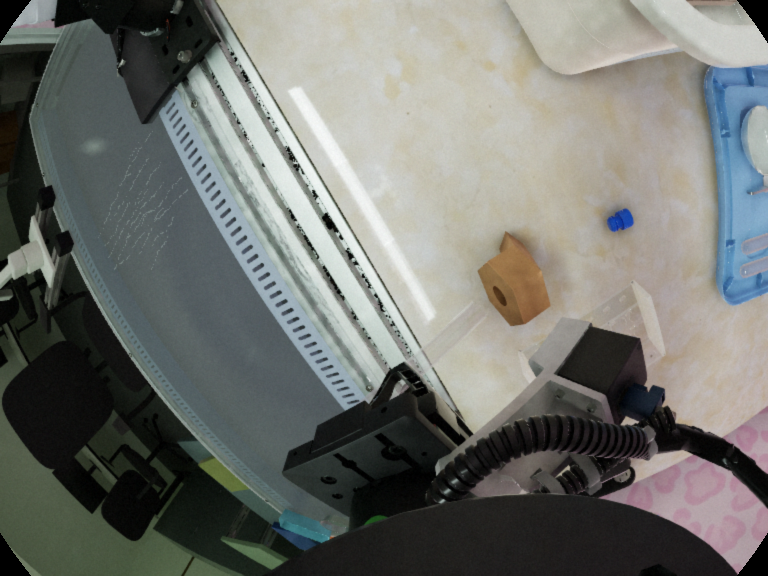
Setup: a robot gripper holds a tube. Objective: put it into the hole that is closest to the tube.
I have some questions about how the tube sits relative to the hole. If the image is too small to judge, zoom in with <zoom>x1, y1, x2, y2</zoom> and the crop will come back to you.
<zoom>400, 250, 540, 390</zoom>
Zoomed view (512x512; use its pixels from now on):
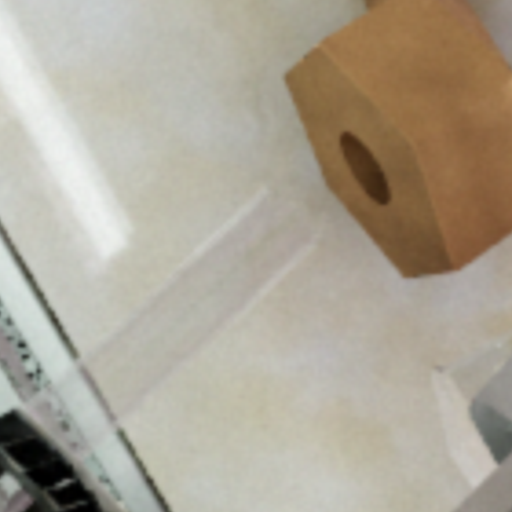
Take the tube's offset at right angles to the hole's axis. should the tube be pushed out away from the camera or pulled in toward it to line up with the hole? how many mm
pulled in toward the camera, 3 mm
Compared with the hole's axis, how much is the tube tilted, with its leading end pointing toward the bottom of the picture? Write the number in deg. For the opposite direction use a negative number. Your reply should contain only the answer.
-11
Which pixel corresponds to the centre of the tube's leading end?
[290, 216]
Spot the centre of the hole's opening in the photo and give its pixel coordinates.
[364, 168]
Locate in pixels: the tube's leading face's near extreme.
[299, 210]
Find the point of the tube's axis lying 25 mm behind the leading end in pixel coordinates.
[195, 305]
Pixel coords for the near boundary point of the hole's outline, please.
[376, 160]
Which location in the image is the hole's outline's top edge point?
[342, 133]
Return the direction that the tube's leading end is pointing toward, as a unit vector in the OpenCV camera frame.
[0.75, -0.65, 0.08]
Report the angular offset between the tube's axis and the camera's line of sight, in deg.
75
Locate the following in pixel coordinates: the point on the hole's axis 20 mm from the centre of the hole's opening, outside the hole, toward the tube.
[280, 223]
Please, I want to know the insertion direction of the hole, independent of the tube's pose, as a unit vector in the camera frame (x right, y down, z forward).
[0.86, -0.50, 0.03]
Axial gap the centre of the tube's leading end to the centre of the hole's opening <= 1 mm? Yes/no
No
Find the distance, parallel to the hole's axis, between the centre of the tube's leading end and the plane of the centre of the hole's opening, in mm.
17 mm
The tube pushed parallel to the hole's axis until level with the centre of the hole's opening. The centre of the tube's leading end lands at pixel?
[360, 171]
